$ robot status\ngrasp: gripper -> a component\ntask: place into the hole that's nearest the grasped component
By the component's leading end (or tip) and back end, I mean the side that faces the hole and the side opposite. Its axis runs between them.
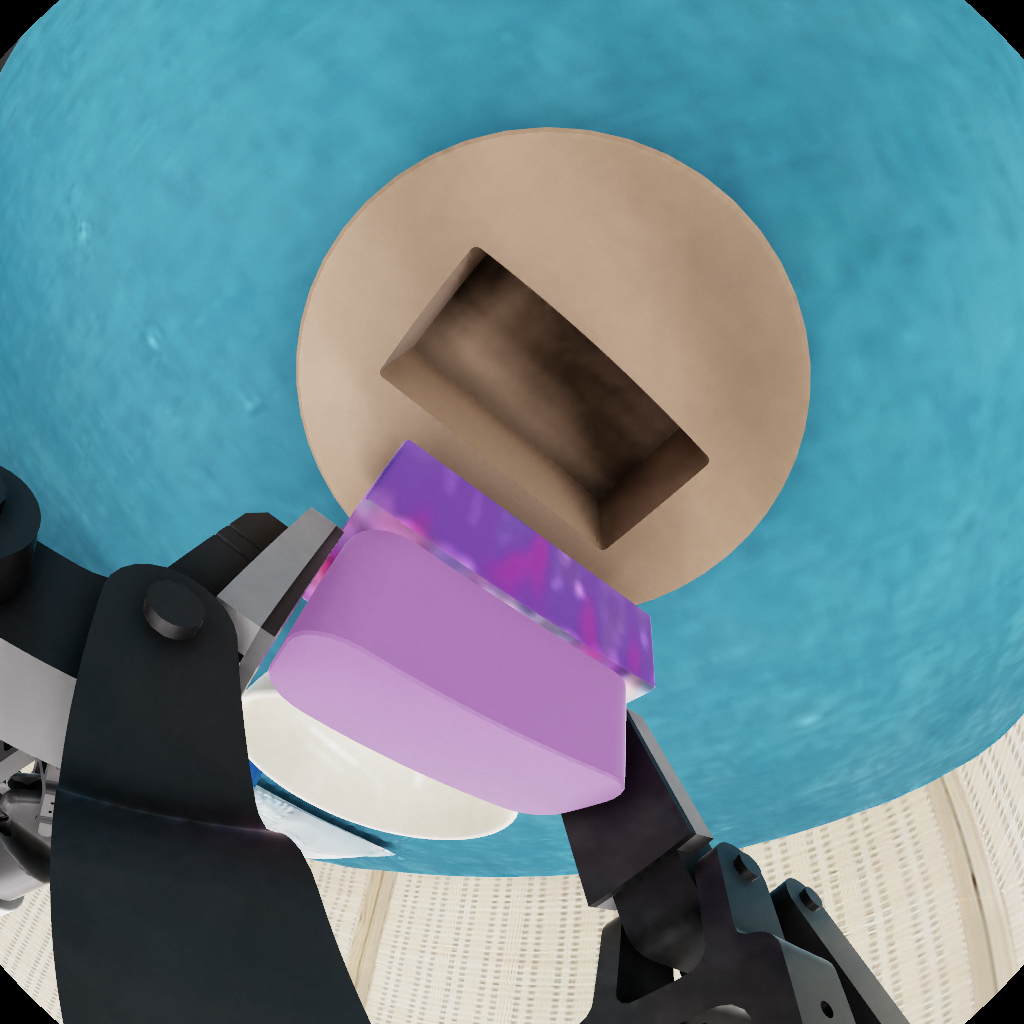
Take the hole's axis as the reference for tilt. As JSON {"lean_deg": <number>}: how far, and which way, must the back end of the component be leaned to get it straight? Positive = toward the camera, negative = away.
{"lean_deg": 3.9}
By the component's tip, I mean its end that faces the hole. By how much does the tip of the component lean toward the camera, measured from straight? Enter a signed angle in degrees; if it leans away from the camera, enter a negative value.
3.9°
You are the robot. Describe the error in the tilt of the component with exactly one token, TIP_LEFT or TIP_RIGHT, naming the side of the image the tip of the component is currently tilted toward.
TIP_RIGHT
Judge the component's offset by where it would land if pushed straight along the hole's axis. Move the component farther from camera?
No
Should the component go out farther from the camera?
No
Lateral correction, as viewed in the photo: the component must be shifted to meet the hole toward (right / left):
Right
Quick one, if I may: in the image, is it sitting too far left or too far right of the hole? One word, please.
left
